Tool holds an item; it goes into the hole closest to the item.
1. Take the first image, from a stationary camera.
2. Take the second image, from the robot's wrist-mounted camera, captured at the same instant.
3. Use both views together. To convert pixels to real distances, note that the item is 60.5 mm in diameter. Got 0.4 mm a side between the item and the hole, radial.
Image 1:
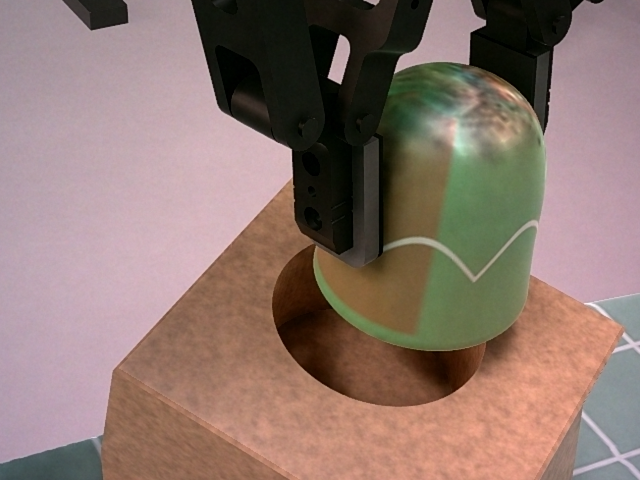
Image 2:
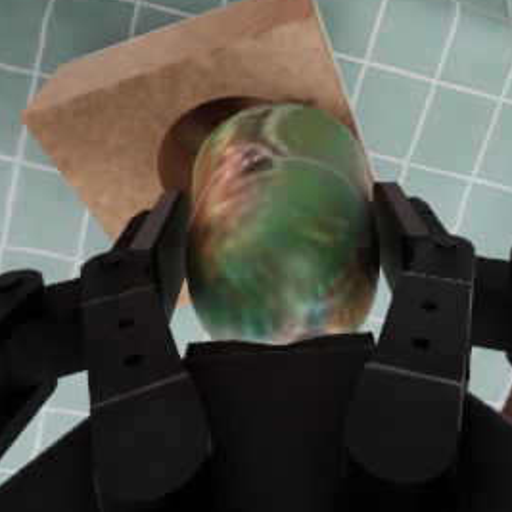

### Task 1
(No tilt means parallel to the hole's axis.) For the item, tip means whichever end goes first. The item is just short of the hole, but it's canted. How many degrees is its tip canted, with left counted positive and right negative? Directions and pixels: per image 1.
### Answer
-7°
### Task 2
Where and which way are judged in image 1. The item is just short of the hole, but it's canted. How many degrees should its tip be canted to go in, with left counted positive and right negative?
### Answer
+7°
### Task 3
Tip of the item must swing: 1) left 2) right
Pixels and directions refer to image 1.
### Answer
1
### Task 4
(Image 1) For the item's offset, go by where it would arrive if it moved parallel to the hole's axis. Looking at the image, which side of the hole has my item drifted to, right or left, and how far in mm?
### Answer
Right, 6 mm
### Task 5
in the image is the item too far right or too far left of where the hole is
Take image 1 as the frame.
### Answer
too far right
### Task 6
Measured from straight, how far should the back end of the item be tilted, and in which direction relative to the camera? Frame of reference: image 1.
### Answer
4°, toward the camera
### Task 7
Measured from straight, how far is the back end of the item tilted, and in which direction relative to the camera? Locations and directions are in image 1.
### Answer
4°, away from the camera
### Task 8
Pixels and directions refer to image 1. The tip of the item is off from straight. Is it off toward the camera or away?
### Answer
toward
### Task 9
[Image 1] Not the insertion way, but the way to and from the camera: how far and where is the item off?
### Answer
12 mm too far from the camera
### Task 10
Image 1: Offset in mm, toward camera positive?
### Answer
-12 mm
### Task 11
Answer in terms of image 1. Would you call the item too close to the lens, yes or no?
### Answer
No
